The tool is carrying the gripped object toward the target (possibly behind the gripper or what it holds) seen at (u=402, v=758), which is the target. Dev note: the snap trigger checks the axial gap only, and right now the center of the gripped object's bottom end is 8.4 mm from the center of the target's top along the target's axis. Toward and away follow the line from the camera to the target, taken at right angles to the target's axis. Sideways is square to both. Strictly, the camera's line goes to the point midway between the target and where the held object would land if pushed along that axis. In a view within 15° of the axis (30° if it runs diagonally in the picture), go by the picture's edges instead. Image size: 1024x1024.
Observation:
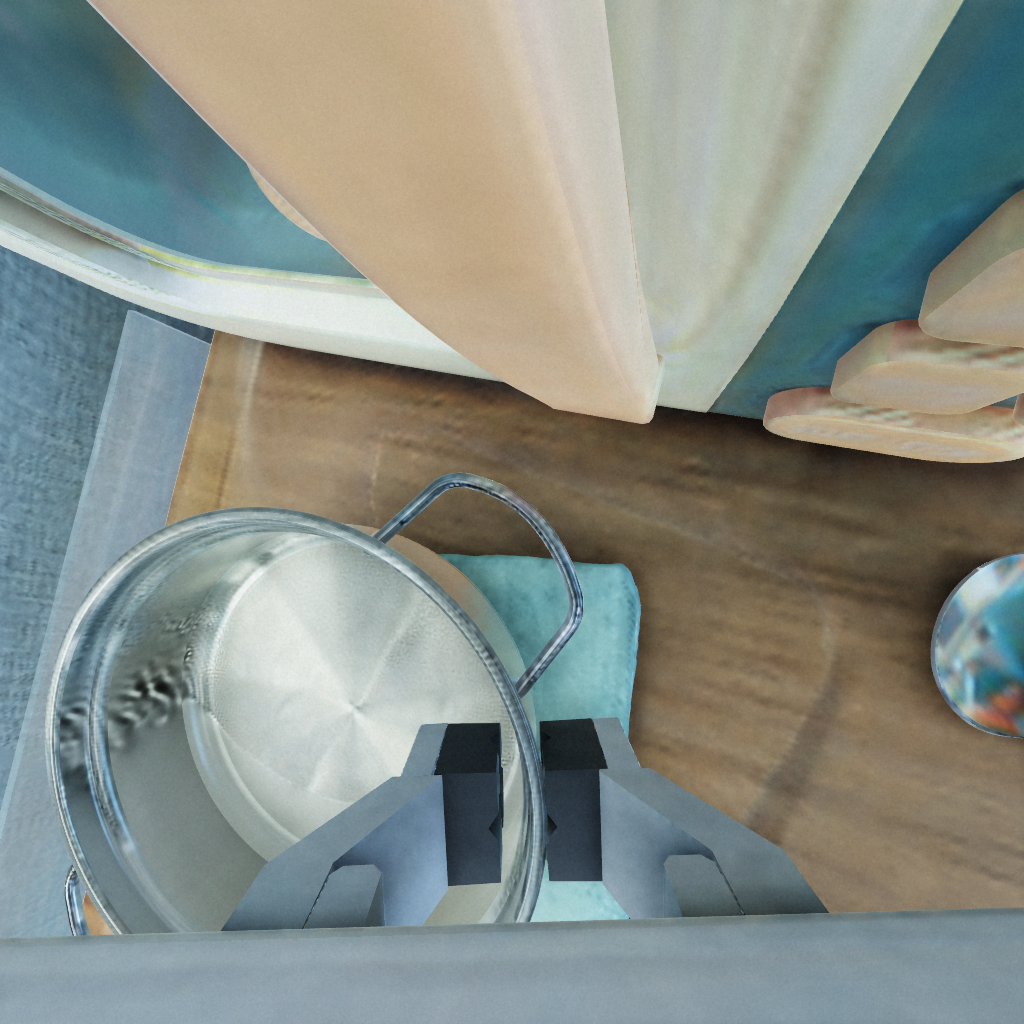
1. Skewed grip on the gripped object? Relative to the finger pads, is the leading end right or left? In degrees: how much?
Right, 11°
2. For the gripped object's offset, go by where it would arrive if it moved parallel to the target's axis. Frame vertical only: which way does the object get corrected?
Toward the bottom
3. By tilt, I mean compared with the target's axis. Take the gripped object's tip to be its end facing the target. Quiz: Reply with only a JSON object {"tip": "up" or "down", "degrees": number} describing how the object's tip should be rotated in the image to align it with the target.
{"tip": "down", "degrees": 7}
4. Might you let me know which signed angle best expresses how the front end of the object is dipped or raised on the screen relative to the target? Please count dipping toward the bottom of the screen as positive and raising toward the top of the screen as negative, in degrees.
-7°
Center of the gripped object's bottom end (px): x=357, y=705
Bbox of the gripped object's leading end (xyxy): [207, 530, 530, 874]
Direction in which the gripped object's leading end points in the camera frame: [0.19, -0.06, 0.98]
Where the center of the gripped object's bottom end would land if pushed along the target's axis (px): x=376, y=693
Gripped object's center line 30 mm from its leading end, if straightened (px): x=255, y=768
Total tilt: 7°
